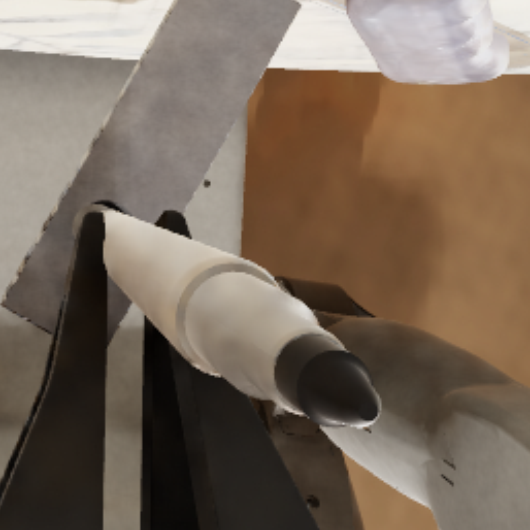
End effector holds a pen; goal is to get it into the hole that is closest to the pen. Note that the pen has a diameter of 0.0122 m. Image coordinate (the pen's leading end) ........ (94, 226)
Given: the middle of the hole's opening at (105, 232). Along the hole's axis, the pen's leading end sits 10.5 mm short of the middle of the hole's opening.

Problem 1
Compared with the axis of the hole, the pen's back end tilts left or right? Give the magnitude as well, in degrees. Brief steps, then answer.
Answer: Leading end at (94, 226)
50 mm back along its center line: (123, 246)
If it were straight, that would be at (118, 235)
The difference has a component of 5.0 px right
At about 5.12 px/mm, that's 5.0 / 5.12 = 1.0 mm
Its back end leans asin(1.0 / 50) = 1° that way, so its leading end points left
Final answer: 1° right
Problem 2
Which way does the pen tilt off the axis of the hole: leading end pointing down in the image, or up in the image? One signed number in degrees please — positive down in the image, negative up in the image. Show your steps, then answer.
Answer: Leading end at (94, 226)
50 mm back along its center line: (123, 246)
If it were straight, that would be at (118, 235)
The difference has a component of 10.8 px down in the image
At about 5.15 px/mm, that's 10.8 / 5.15 = 2.1 mm
Its back end leans asin(2.1 / 50) = 2° that way, so its leading end points up in the image
Final answer: -2
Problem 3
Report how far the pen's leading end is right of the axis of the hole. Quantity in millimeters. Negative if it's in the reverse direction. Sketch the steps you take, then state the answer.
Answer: Leading end at (94, 226), hole at (105, 232)
Gap along the axis ≈ 10.5 mm
Pushed straight in, it lands at (90, 225)
Its miss has a component of 14.0 px left
Scale that way ≈ 3.56 px/mm
Offset = 14.0 / 3.56 = 3.9 mm
Final answer: -3.9
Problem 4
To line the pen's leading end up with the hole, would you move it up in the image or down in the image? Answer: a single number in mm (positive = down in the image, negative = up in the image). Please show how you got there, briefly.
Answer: Leading end at (94, 226), hole at (105, 232)
Gap along the axis ≈ 10.5 mm
Pushed straight in, it lands at (90, 225)
Its miss has a component of 6.9 px up in the image
Scale that way ≈ 3.58 px/mm
Offset = 6.9 / 3.58 = 1.9 mm
Final answer: 1.9
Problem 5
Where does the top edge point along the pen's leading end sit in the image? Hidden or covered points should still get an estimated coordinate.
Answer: (94, 204)
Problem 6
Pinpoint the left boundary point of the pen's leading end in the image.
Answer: (71, 226)
